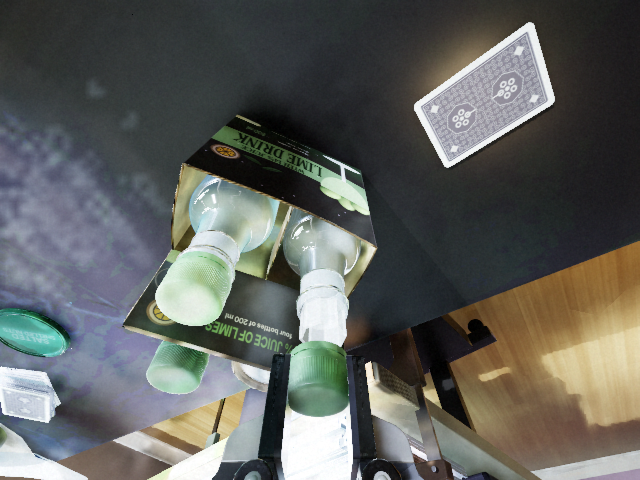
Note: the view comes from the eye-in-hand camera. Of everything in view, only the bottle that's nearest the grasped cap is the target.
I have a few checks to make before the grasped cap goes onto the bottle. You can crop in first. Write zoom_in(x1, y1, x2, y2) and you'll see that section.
zoom_in(260, 290, 400, 430)
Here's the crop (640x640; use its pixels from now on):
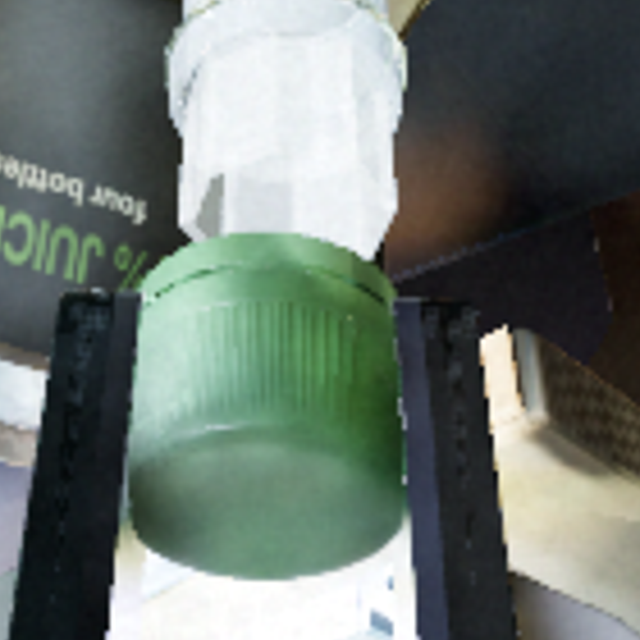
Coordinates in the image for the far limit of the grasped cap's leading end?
[267, 390]
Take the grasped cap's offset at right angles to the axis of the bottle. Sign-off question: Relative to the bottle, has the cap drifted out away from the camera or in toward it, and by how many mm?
Out away from the camera, 7 mm
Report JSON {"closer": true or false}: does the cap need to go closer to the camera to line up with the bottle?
{"closer": true}
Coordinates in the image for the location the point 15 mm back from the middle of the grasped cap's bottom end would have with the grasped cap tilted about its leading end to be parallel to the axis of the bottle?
[265, 470]
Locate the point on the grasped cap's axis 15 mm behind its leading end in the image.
[265, 470]
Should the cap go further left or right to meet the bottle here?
right
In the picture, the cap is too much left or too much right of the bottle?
Too much left
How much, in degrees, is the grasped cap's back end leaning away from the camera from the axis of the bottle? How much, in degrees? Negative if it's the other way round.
0
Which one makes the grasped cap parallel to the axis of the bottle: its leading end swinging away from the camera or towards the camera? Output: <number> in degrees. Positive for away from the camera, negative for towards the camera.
0
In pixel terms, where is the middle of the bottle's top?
[286, 215]
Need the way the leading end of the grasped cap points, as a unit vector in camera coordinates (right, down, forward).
[0.00, -0.56, 0.83]
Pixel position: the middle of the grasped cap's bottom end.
[266, 313]
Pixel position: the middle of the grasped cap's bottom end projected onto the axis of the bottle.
[287, 269]
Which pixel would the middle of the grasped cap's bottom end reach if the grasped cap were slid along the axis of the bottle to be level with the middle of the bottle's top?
[267, 259]
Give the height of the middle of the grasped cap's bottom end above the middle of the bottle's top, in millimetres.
6 mm
